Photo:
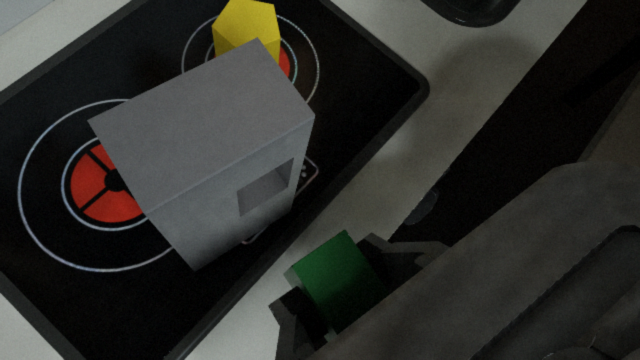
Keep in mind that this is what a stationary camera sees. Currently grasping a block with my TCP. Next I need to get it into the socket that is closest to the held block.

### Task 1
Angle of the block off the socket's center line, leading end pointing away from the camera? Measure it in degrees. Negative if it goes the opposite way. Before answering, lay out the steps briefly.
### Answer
If it were straight, the block would be seen about 85° from end-on
It's seen about 89° from end-on
Its rear end leans 89 - 85 = 4° away from the camera, so its leading end points towards the camera
=> -4
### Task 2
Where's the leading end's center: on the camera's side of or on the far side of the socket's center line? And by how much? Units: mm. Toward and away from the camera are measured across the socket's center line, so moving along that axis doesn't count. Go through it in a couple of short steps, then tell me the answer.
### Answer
Leading end at (311, 252), socket at (265, 189)
Gap along the axis ≈ 33.8 mm
Pushed straight in, it lands at (268, 190)
Its miss has a component of 2.9 px away from the camera
Scale that way ≈ 0.57 px/mm
Offset = 2.9 / 0.57 = 5.1 mm
=> Far side, 5.1 mm
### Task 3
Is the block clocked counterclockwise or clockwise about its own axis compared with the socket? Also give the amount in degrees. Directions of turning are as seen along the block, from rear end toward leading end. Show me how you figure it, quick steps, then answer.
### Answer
Across its leading end, its midline runs from (286, 270) to (335, 236)
Matched to the socket, that would run from (286, 270) to (335, 236)
So it's rolled about 0°
=> 0 degrees
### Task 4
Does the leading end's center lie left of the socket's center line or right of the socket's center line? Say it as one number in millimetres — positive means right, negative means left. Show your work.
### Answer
Leading end at (311, 252), socket at (265, 189)
Gap along the axis ≈ 33.8 mm
Pushed straight in, it lands at (268, 190)
Its miss has a component of 2.3 px right
Scale that way ≈ 2.28 px/mm
Offset = 2.3 / 2.28 = 1.0 mm
=> 1.0
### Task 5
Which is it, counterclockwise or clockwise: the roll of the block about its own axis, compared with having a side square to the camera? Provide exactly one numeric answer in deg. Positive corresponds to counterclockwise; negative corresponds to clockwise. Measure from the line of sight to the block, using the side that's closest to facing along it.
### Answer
-11
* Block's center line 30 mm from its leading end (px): (351, 312)
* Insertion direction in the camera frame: [-0.57, -0.80, 0.20]
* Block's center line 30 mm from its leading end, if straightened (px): (352, 312)
